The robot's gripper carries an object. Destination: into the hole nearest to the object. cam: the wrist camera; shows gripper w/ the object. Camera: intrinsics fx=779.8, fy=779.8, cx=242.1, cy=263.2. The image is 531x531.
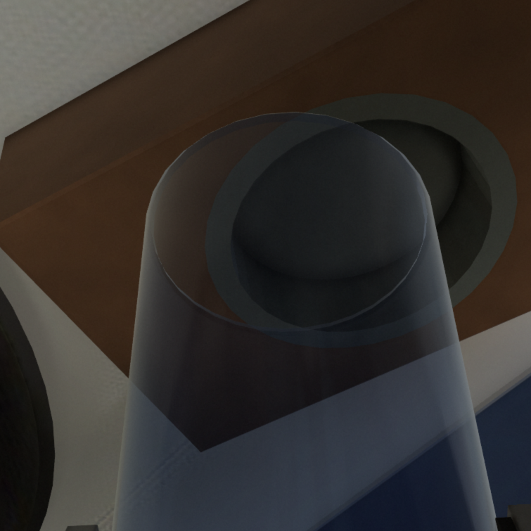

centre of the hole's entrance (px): (361, 236)
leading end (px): (288, 232)
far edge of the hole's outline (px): (387, 324)
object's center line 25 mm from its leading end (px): (291, 311)
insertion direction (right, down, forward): [-0.12, -0.63, 0.77]
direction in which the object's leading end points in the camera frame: [0.01, -0.66, 0.75]
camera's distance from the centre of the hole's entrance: 19.1 cm
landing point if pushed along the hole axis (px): (281, 208)
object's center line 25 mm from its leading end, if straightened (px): (308, 308)
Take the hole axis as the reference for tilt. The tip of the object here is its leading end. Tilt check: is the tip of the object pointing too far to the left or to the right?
right
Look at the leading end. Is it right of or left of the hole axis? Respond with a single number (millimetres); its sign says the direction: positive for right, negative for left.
-15.9
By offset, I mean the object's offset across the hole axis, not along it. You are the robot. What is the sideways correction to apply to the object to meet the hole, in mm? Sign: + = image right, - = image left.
+15.9 mm
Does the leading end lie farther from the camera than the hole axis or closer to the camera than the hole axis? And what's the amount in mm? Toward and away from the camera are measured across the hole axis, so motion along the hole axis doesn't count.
15.8 mm closer
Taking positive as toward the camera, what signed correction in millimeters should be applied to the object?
-15.8 mm
